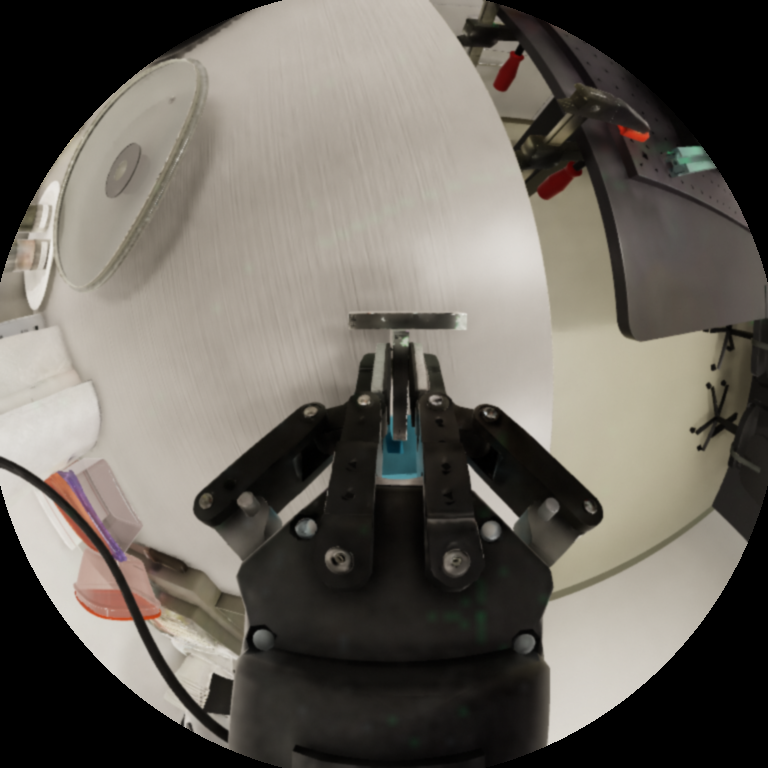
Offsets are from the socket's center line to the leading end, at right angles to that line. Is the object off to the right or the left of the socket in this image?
The right
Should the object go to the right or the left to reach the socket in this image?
The left
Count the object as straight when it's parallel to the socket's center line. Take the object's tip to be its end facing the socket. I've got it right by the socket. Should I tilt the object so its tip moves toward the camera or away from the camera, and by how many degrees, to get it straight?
Tip away from the camera, 23°
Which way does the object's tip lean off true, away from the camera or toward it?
Toward
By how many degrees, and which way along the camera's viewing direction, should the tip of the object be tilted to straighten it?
23° away from the camera
